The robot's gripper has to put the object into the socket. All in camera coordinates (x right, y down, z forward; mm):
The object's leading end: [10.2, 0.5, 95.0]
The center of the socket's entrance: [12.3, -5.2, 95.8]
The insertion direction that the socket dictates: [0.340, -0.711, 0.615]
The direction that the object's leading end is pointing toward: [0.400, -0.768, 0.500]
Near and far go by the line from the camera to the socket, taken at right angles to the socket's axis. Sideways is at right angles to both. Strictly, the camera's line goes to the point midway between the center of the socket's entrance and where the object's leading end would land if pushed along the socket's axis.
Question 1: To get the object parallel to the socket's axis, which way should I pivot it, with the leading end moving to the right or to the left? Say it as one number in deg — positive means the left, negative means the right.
3
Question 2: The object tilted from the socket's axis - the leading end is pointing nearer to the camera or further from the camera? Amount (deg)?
Nearer, 8°
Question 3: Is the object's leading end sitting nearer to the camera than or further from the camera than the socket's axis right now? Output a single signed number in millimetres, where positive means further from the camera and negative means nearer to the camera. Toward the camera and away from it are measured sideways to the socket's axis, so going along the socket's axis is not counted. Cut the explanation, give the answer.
3
